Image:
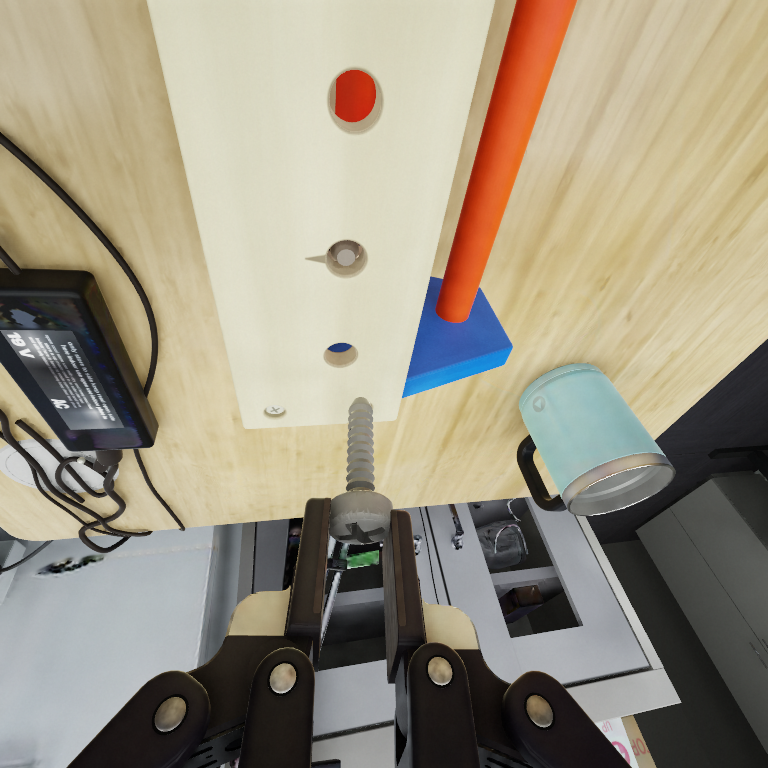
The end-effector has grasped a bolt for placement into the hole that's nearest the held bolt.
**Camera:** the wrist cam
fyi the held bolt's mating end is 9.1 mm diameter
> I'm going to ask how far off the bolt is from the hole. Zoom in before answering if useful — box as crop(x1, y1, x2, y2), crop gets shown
crop(260, 290, 460, 490)
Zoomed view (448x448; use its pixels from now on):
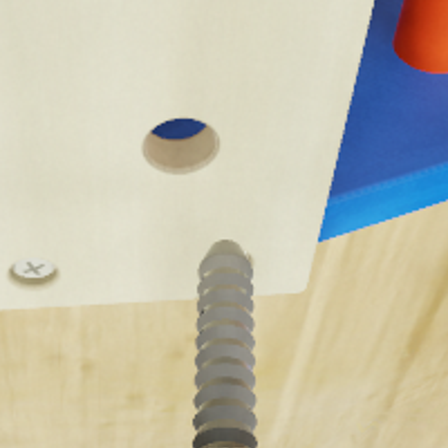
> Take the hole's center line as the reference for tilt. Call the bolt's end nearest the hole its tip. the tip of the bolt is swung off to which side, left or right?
right
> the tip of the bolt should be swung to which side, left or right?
left
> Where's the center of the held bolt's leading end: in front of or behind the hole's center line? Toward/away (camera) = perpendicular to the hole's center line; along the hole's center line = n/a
behind
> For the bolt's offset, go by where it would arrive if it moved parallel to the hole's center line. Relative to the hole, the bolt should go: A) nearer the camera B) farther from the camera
A
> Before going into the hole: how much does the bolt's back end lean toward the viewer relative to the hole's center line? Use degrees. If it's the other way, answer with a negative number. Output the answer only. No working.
2
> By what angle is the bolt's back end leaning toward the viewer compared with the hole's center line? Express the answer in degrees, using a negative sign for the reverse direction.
2
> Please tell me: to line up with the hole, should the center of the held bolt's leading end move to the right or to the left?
left
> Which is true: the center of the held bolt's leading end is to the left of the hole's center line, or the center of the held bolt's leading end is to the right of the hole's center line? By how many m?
right, 0.005 m
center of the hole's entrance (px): (181, 147)
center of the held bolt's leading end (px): (225, 250)
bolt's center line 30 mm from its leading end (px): (224, 408)
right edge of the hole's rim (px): (217, 142)
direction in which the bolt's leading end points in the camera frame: [-0.04, -0.72, 0.69]
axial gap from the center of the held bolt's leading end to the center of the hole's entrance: 0.016 m
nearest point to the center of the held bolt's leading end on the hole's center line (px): (190, 215)
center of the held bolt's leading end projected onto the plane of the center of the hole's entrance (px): (214, 184)
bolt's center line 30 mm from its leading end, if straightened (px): (251, 409)
